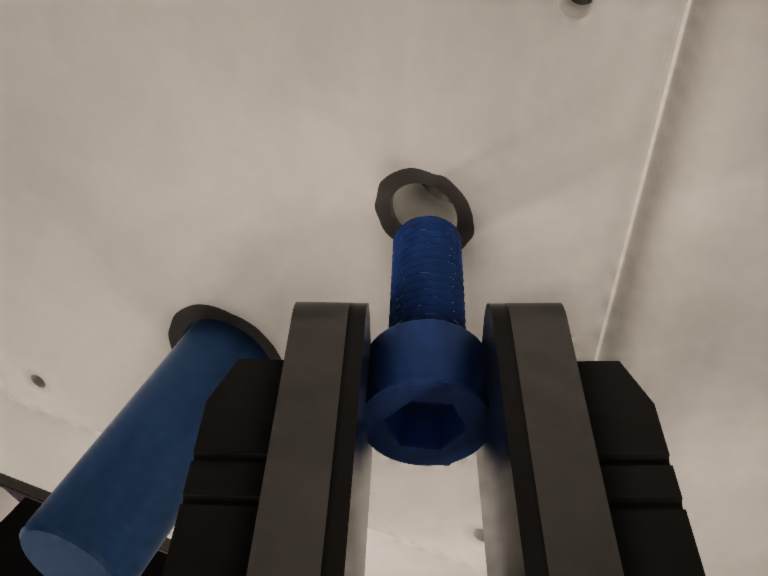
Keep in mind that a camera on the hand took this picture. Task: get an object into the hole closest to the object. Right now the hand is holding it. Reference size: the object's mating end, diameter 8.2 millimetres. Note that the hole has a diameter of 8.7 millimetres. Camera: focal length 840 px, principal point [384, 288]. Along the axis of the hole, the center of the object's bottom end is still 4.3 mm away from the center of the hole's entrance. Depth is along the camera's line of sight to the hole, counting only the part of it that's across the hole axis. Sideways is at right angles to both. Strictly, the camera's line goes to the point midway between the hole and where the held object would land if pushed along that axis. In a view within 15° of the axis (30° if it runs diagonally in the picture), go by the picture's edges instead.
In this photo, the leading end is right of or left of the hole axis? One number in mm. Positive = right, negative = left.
+2.1
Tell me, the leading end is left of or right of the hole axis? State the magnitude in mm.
Right, 2.1 mm
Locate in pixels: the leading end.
[427, 240]
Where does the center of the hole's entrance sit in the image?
[423, 214]
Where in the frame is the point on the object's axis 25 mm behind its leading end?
[425, 397]
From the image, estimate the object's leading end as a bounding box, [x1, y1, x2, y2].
[393, 213, 460, 266]
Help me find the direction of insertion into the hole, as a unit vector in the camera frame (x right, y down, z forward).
[0.37, -0.59, 0.72]
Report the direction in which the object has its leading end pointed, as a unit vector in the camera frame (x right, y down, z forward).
[0.04, -0.65, 0.76]
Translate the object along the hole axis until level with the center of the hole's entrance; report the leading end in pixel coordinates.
[438, 221]
